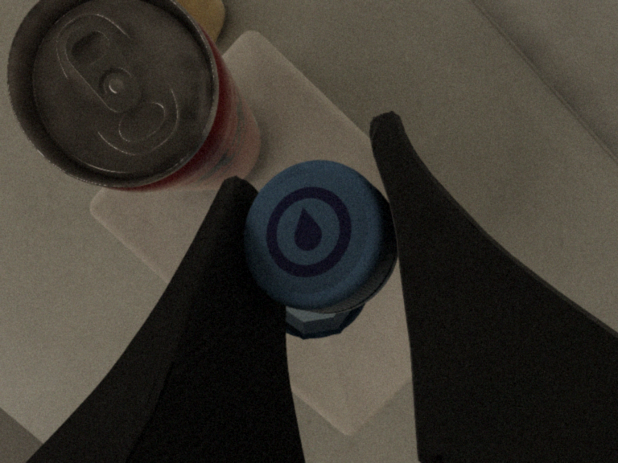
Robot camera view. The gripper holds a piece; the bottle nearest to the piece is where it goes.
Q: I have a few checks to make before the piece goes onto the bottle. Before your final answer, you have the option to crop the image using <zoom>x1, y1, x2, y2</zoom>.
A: <zoom>170, 103, 530, 463</zoom>
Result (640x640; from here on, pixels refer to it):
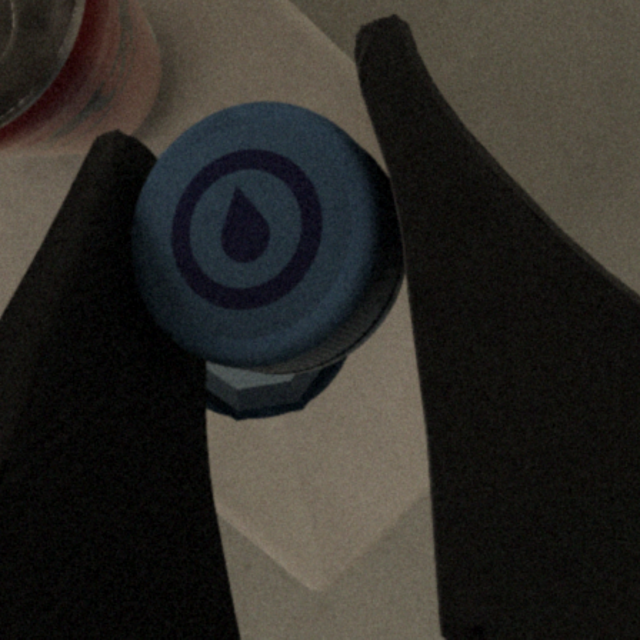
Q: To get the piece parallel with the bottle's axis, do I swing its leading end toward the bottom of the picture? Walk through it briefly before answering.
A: Leading end at [285, 248]
10 mm back along its center line: [255, 233]
If it were straight, that would be at [293, 260]
The difference has a component of 25.2 px toward the top of the picture
At about 8.69 px/mm, that's 25.2 / 8.69 = 2.9 mm
Its tail end leans asin(2.9 / 10) = 17° that way, so its leading end points toward the bottom of the picture
=> no
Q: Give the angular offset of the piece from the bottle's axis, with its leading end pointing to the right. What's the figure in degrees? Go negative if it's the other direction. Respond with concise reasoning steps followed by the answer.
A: Leading end at [285, 248]
10 mm back along its center line: [255, 233]
If it were straight, that would be at [293, 260]
The difference has a component of 37.2 px to the left
At about 8.75 px/mm, that's 37.2 / 8.75 = 4.3 mm
Its tail end leans asin(4.3 / 10) = 25° that way, so its leading end points to the right
=> +25
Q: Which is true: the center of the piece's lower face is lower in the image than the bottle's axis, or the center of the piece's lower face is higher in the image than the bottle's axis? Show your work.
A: Leading end at [285, 248], bottle at [256, 337]
Gap along the axis ≈ 12.0 mm
Pushed straight on, it lands at [277, 237]
Its miss has a component of 99.6 px toward the top of the picture
Scale that way ≈ 6.87 px/mm
Offset = 99.6 / 6.87 = 14.5 mm
=> higher
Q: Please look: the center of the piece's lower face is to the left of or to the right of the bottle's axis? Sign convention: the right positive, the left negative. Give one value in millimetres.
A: +3.0
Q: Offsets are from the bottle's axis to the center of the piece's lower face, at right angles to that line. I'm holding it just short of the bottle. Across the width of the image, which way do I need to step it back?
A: To the left.
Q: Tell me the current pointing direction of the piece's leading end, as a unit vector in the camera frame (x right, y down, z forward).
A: [0.39, 0.20, 0.90]
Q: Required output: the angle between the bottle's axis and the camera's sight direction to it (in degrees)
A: 15°
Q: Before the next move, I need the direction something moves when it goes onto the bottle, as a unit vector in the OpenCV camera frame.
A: [-0.04, -0.11, 0.99]
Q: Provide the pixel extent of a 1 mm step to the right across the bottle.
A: 6.9
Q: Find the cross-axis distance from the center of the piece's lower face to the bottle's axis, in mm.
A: 14.8 mm
